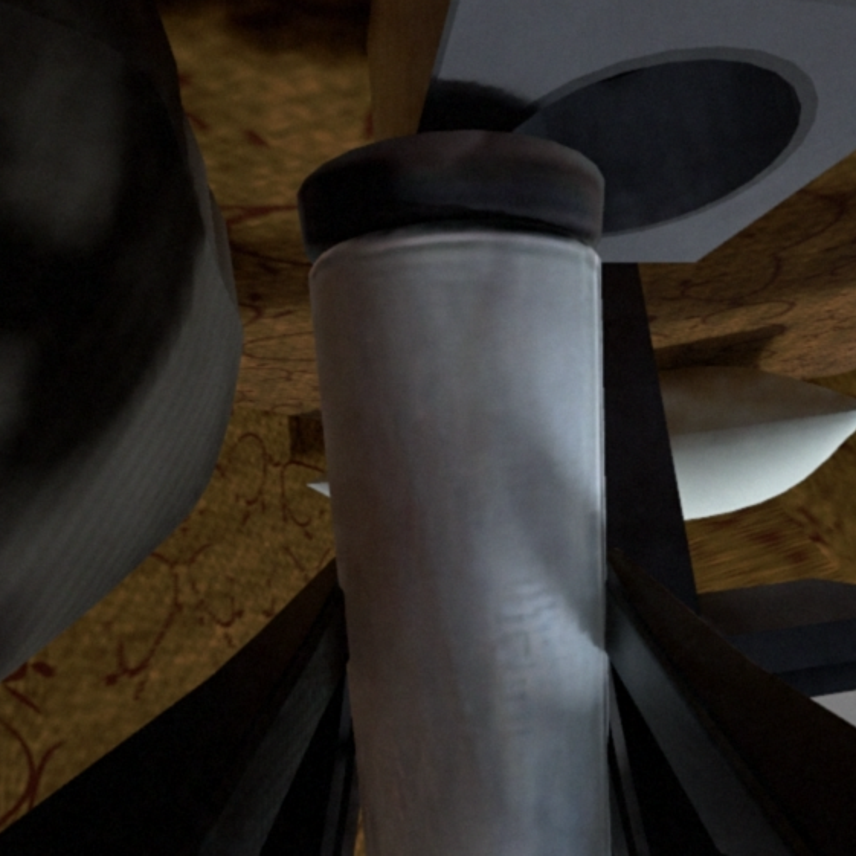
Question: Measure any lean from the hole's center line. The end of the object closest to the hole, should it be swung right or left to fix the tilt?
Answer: It should be swung left.

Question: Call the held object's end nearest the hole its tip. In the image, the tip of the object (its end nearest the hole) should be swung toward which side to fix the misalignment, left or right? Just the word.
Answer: left

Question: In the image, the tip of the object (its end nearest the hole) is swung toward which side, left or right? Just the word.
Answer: right

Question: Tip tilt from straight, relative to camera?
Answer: 5° toward the camera.

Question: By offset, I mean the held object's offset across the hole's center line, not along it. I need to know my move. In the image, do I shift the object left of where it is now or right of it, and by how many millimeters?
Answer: Right of it, 29.2 mm

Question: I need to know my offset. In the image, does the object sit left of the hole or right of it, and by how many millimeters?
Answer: Left of it, 29.2 mm

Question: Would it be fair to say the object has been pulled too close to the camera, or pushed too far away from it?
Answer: pulled

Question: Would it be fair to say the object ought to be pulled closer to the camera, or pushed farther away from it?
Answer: pushed

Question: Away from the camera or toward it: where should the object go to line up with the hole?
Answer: Away from it
